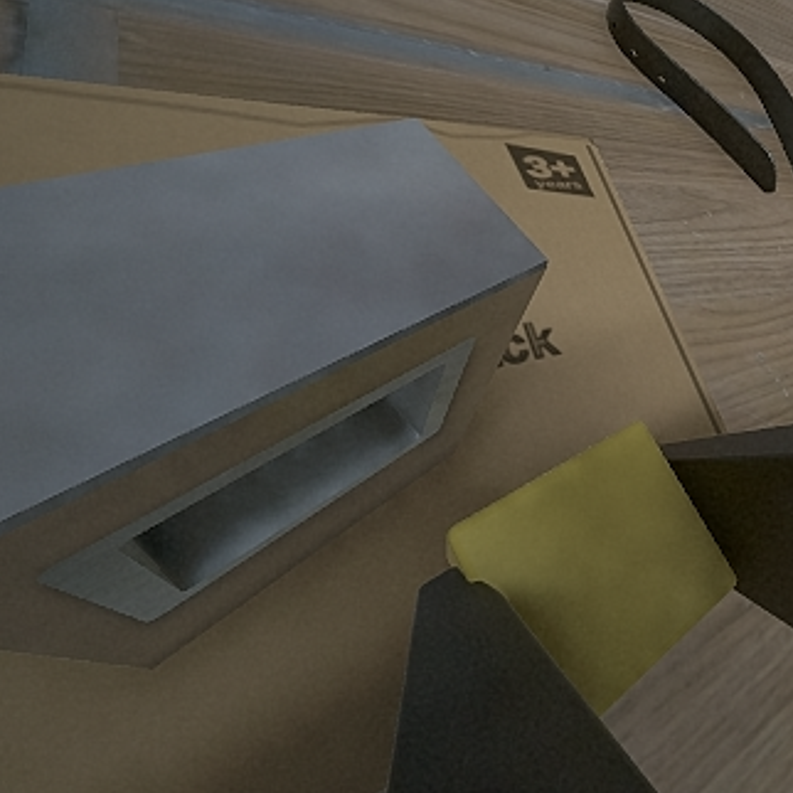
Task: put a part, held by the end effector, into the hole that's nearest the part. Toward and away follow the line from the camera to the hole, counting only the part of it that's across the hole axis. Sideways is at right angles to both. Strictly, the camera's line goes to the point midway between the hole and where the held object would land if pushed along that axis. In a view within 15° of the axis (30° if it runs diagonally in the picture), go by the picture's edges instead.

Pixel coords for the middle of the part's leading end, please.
(541, 486)

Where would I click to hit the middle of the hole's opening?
(318, 474)

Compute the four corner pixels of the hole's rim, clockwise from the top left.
(114, 547), (447, 361), (421, 437), (183, 593)

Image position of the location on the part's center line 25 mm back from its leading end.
(631, 649)

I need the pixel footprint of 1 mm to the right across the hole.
11.5

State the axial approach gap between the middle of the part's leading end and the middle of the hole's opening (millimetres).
18.3 mm

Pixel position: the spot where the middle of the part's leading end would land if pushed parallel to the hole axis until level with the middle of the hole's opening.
(453, 391)

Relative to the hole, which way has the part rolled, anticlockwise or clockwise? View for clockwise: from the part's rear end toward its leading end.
anticlockwise

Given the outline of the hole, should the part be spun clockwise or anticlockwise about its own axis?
clockwise

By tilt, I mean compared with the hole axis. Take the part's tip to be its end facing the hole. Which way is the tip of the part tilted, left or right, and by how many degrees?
Right, 13 degrees

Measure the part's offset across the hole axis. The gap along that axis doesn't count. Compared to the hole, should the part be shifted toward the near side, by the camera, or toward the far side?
Toward the near side, 4.0 mm.

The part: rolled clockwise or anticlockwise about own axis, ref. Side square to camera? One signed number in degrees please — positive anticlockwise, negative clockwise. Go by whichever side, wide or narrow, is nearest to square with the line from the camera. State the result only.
-11

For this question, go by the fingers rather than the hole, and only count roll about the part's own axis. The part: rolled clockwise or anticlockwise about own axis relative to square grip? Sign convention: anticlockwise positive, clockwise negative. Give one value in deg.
8

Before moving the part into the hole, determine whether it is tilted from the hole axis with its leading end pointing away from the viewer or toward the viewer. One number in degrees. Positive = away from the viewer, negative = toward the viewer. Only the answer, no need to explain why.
3

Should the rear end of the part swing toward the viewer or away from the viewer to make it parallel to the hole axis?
away
